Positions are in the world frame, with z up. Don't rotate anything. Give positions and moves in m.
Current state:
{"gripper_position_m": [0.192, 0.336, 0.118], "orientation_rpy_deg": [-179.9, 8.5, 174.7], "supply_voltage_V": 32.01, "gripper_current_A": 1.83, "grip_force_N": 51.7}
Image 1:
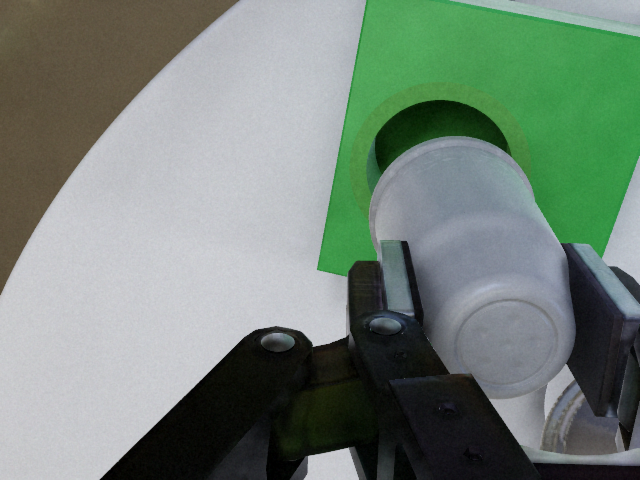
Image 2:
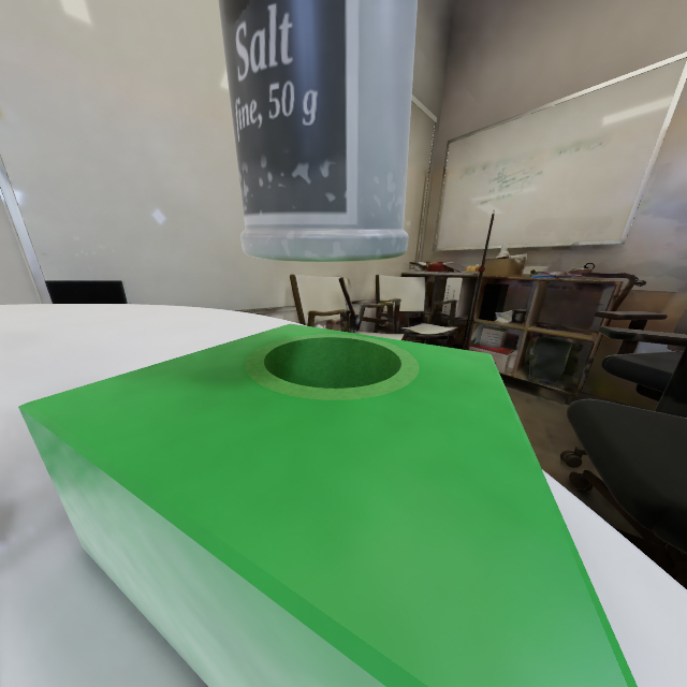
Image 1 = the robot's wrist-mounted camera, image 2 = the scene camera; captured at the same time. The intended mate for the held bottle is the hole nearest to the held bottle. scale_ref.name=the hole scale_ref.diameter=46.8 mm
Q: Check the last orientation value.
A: [-179.9, 8.5, 174.7]
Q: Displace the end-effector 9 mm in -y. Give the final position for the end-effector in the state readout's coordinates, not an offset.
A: [0.192, 0.327, 0.118]
